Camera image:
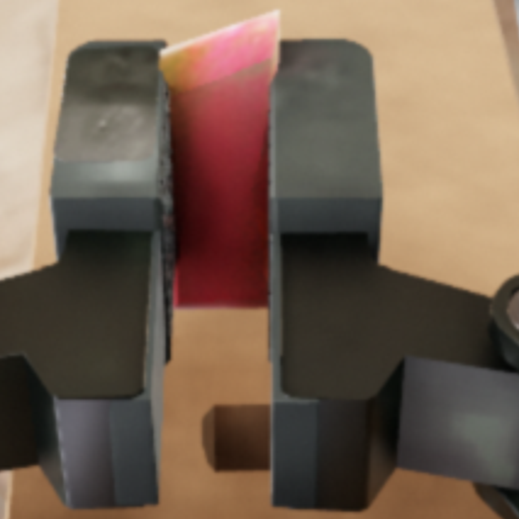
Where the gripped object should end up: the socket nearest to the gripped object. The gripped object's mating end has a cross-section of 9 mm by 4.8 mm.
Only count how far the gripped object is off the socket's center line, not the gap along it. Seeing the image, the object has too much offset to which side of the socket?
The left

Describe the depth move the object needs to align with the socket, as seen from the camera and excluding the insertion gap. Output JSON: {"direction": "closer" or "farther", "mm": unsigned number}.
{"direction": "closer", "mm": 4.4}

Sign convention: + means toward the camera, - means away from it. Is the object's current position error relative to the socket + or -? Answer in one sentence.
The error is -.

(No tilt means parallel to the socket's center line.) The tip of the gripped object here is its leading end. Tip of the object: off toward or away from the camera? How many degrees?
Toward, 2.4°

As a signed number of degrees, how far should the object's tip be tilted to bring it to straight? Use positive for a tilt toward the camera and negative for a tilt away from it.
-2.4°
